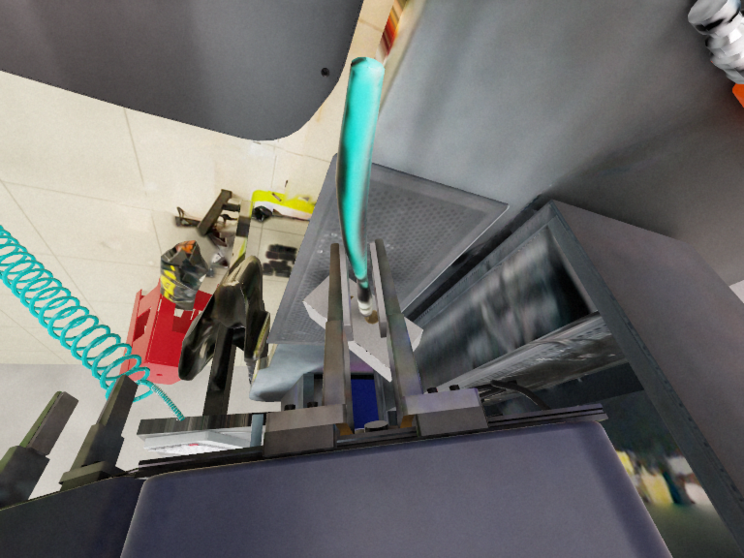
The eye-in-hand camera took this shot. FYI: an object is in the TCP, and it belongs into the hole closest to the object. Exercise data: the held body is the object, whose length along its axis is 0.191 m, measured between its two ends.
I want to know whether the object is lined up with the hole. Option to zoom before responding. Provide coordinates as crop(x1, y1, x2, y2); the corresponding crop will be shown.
crop(310, 250, 410, 350)
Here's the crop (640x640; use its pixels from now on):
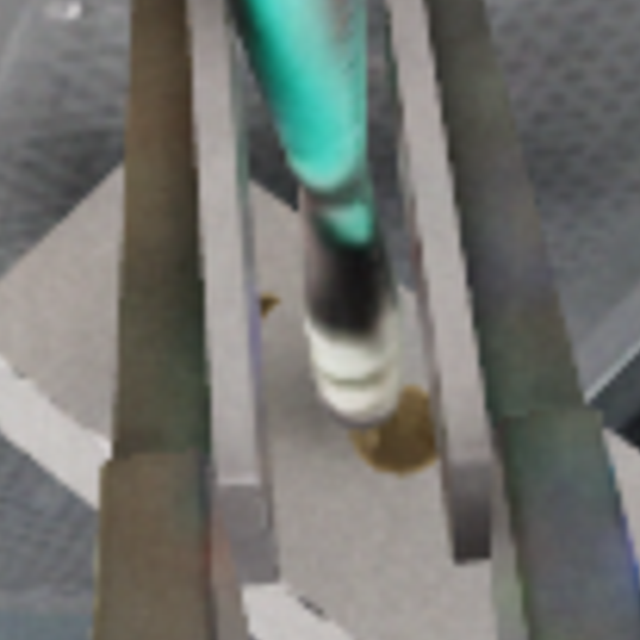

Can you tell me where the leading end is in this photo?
(359, 392)

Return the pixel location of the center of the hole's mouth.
(400, 429)

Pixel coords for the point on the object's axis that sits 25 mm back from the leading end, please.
(357, 324)

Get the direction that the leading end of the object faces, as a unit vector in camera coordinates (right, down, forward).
[-0.01, 0.42, 0.91]

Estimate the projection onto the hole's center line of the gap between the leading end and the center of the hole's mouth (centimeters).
0.8

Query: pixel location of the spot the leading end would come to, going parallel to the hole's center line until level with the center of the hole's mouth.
(361, 417)

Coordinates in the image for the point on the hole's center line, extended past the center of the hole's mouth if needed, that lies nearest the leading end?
(399, 404)

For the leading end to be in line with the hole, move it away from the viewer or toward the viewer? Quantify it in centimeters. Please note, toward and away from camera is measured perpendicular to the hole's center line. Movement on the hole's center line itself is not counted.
0.2 cm toward

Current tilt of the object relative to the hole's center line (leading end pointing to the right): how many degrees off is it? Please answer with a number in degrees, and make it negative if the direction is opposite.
-1.3

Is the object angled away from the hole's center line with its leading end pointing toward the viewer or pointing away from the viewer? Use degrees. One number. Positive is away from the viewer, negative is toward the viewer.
+7.9

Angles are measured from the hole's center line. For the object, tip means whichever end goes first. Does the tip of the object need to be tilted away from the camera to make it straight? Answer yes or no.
no

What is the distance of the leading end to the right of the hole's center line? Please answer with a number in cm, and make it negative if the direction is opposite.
-0.5

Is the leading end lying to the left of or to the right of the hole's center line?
left

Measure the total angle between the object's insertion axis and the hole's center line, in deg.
8.0

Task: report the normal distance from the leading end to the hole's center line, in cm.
0.5
